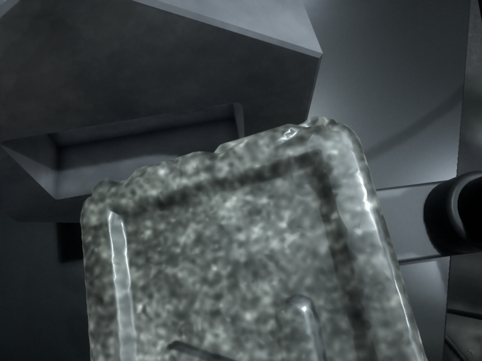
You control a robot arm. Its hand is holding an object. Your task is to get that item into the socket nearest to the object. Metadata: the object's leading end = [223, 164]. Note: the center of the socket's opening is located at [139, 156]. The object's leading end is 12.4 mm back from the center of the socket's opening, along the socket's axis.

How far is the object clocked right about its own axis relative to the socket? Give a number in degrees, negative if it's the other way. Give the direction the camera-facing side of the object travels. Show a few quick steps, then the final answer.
Across its leading end, its midline runs from [128, 192] to [329, 132]
Matched to the socket, that would run from [115, 184] to [326, 144]
So it's rolled about 17° left
=> -17

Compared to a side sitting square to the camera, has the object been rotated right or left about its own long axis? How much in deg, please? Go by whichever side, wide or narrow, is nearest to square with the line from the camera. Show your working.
Across its leading end, its midline runs from [128, 192] to [329, 132]
Square to the camera, that would run from [116, 186] to [327, 142]
So it's rolled about 14° left
=> left, 14 degrees

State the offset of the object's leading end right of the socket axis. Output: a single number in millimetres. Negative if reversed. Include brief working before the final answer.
Leading end at [223, 164], socket at [139, 156]
Gap along the axis ≈ 12.4 mm
Pushed straight in, it lands at [213, 115]
Its miss has a component of 79.0 px right
Scale that way ≈ 4.41 px/mm
Offset = 79.0 / 4.41 = 17.9 mm
=> 17.9

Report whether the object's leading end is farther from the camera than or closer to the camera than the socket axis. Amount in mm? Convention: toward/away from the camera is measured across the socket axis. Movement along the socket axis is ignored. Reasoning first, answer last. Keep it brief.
Leading end at [223, 164], socket at [139, 156]
Gap along the axis ≈ 12.4 mm
Pushed straight in, it lands at [213, 115]
Its miss has a component of 31.3 px closer to the camera
Scale that way ≈ 2.47 px/mm
Offset = 31.3 / 2.47 = 12.7 mm
=> closer, 12.7 mm

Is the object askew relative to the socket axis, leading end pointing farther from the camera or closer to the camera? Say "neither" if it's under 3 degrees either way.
closer

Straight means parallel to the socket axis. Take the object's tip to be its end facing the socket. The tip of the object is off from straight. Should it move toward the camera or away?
away

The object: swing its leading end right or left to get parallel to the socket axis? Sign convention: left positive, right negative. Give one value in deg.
-1

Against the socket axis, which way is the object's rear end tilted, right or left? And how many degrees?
right, 1 degree
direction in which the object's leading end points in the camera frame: [-0.20, -0.93, 0.30]
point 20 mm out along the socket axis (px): [146, 233]
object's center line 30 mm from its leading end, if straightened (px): [253, 315]
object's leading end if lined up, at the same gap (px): [143, 202]
